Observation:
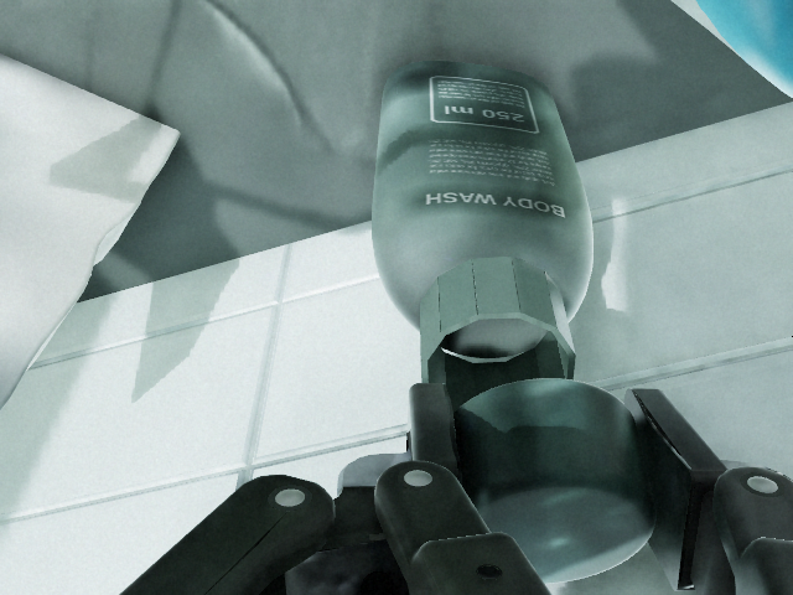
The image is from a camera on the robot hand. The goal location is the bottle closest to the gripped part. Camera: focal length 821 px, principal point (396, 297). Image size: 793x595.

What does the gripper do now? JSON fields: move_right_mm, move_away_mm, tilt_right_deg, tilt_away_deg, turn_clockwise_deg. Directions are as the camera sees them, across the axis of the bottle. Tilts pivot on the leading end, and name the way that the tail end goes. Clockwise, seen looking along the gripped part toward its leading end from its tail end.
{"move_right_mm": -5.9, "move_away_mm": -2.9, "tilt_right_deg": 1, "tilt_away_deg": -5, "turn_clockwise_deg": 0}

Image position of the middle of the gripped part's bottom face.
(536, 432)

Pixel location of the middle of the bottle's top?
(497, 372)

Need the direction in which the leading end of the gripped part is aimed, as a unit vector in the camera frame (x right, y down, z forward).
[0.00, -0.68, 0.74]

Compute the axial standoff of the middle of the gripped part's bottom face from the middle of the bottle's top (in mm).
16

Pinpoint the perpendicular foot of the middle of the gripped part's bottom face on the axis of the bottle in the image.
(504, 426)

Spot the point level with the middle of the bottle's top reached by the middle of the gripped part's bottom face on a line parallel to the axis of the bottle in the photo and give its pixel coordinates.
(526, 378)
